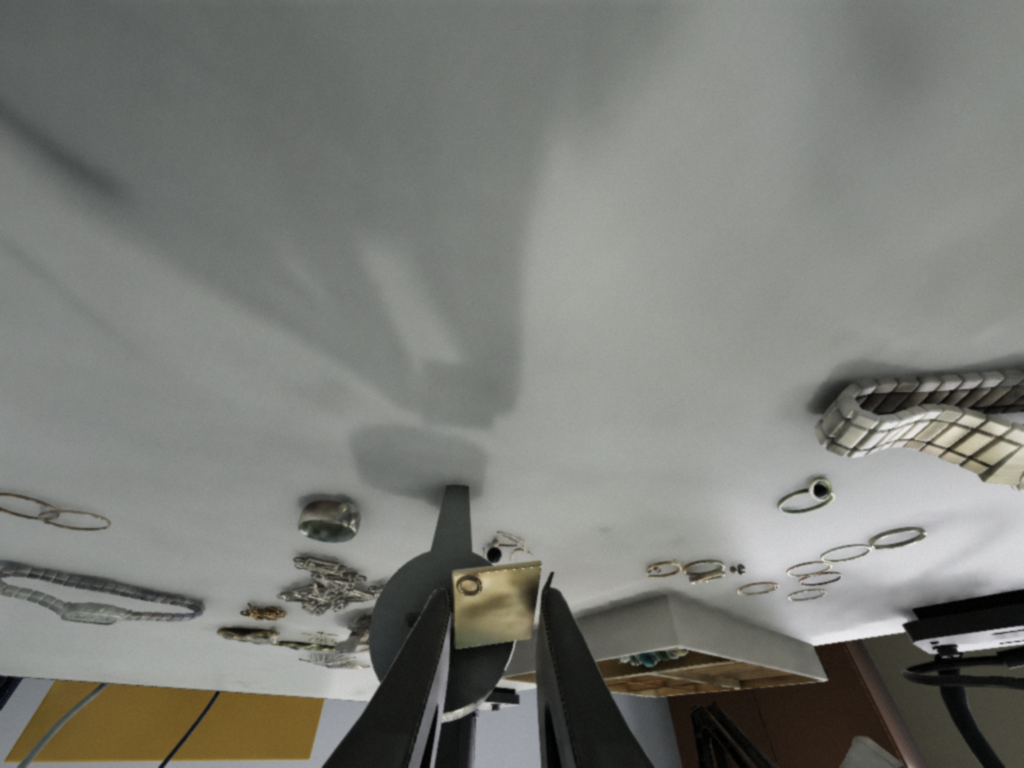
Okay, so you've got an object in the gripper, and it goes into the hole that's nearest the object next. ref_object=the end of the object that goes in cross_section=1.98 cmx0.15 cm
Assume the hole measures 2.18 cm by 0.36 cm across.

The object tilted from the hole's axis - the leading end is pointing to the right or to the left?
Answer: right
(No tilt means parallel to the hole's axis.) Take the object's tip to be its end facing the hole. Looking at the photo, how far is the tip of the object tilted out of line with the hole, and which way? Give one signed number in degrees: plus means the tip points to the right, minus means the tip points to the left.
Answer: 6.1°
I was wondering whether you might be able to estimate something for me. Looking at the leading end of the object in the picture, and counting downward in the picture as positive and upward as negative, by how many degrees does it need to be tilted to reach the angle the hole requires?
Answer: -15.1°
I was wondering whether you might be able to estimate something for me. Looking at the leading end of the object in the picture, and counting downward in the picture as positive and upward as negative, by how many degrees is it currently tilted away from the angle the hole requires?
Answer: +15.1°
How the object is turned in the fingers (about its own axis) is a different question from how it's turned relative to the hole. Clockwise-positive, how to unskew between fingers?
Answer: +9.8°
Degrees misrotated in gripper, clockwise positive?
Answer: -9.8°
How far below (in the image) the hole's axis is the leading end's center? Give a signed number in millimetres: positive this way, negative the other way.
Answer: 6.0
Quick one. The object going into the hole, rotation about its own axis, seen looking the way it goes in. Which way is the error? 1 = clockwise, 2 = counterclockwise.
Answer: 2
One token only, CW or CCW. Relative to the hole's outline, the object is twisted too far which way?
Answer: CCW
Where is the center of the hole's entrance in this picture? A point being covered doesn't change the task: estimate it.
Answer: (445, 620)
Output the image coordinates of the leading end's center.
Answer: (493, 642)
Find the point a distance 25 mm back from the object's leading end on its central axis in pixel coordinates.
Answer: (491, 581)
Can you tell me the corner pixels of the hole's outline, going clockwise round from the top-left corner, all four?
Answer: (404, 612), (486, 613), (485, 628), (402, 627)
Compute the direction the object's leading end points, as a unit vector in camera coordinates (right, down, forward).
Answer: [-0.01, 0.86, 0.52]
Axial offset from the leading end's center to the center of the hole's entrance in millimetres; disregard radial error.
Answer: Unclear when looking along the axis: roughly 0 to 10 mm. A side view would settle it.
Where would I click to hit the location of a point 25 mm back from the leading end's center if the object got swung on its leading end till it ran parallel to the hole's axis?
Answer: (504, 614)
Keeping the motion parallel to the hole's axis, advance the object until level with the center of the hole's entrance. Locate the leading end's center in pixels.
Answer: (491, 648)
